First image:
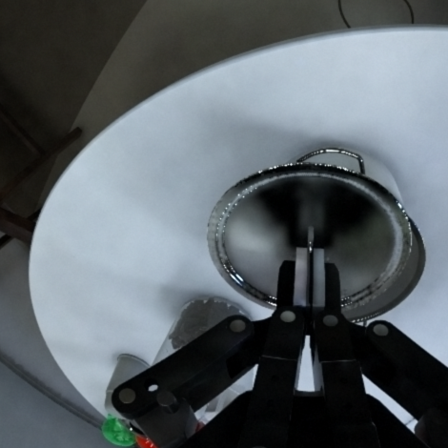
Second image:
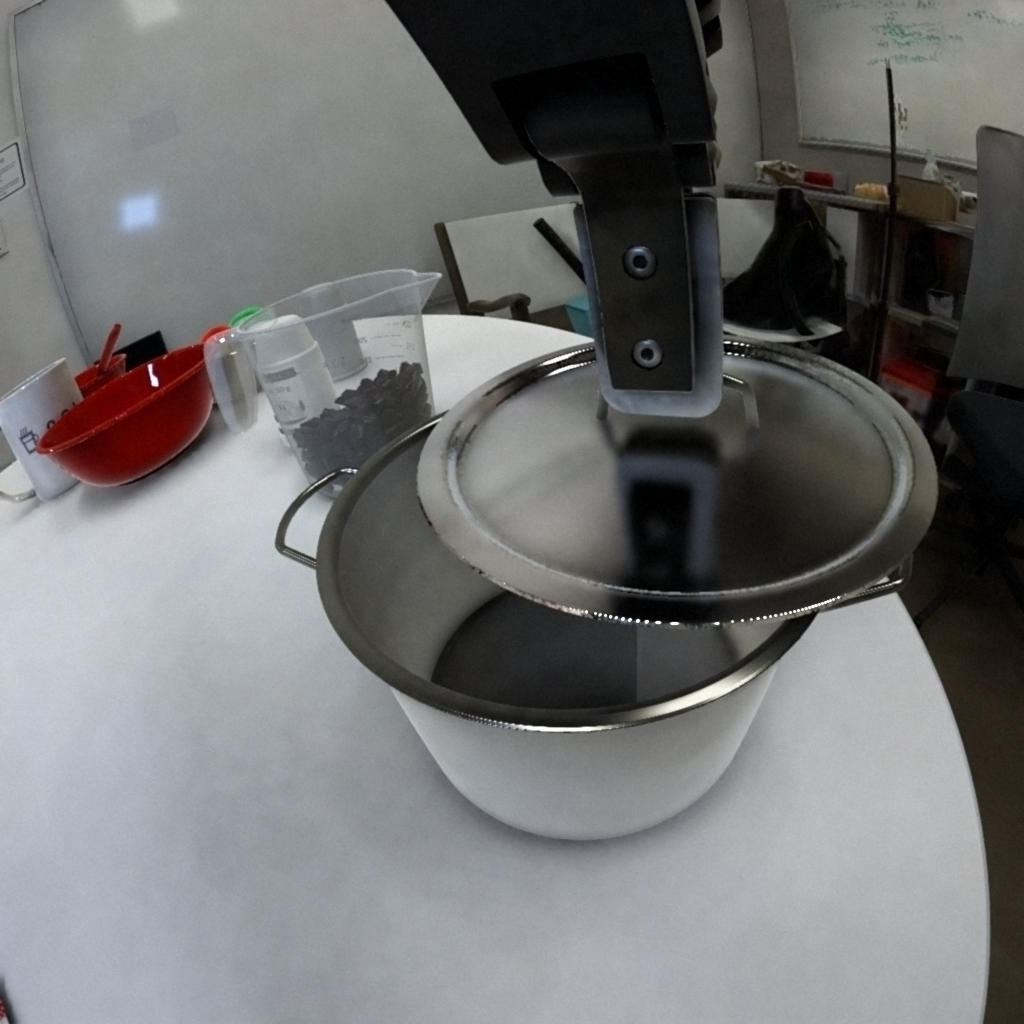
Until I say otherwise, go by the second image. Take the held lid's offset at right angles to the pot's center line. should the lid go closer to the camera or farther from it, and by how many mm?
closer to the camera, 11.6 mm

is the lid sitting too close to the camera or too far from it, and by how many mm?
too far from the camera, 11.6 mm

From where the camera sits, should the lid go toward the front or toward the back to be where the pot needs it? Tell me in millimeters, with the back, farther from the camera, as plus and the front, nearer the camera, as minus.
-11.6 mm

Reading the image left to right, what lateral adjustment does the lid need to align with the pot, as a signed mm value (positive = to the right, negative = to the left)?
-20.0 mm

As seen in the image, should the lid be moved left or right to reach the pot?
Left

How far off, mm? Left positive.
-20.0 mm

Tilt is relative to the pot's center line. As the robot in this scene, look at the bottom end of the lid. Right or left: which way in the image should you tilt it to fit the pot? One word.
left

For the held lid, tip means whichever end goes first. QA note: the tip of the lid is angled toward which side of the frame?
Right
